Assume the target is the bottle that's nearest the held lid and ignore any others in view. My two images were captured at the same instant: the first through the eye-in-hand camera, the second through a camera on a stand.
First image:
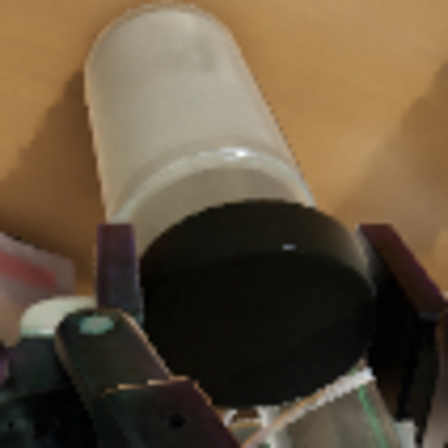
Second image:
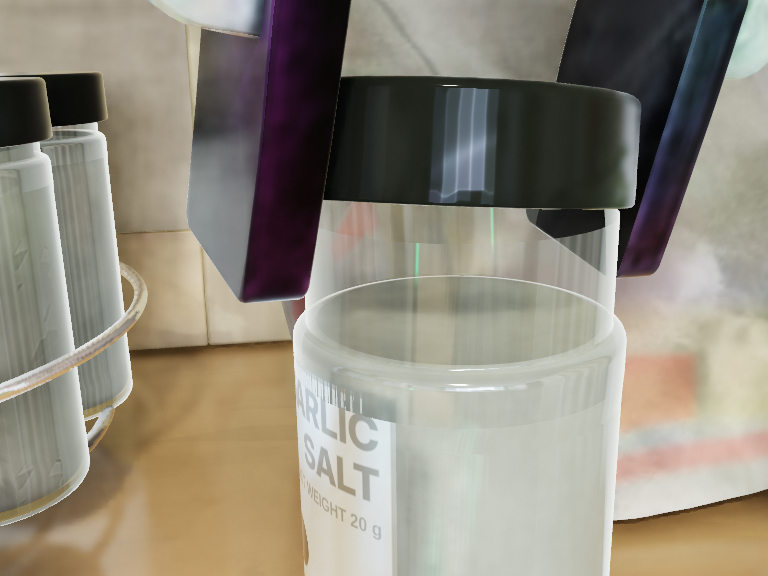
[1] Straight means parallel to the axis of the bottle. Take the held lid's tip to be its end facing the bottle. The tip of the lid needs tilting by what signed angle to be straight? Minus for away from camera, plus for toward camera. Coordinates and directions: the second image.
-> -8°
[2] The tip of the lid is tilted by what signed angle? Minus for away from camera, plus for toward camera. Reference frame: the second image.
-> +8°
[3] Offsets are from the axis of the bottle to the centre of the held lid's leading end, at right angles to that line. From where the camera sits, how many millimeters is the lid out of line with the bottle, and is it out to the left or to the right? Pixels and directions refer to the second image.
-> 2 mm, to the left
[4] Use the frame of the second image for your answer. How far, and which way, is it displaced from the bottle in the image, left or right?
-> 2 mm left
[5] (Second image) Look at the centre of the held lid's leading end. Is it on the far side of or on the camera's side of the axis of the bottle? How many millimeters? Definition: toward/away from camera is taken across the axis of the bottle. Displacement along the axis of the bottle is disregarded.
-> 3 mm to the camera's side
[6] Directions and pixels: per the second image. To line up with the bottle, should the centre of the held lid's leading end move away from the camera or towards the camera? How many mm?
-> 3 mm away
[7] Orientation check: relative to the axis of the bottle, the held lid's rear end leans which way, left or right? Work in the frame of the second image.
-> right
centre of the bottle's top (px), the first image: (217, 243)
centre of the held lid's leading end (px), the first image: (249, 288)
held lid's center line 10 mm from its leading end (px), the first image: (255, 329)
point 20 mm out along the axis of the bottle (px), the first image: (238, 309)
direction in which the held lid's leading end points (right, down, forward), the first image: [0.03, -0.67, 0.75]
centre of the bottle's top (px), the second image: (457, 313)
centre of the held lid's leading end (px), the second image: (443, 198)
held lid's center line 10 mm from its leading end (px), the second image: (447, 115)
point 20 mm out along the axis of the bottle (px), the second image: (458, 160)
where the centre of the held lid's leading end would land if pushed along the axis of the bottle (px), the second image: (442, 319)
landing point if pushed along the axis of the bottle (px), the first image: (232, 237)
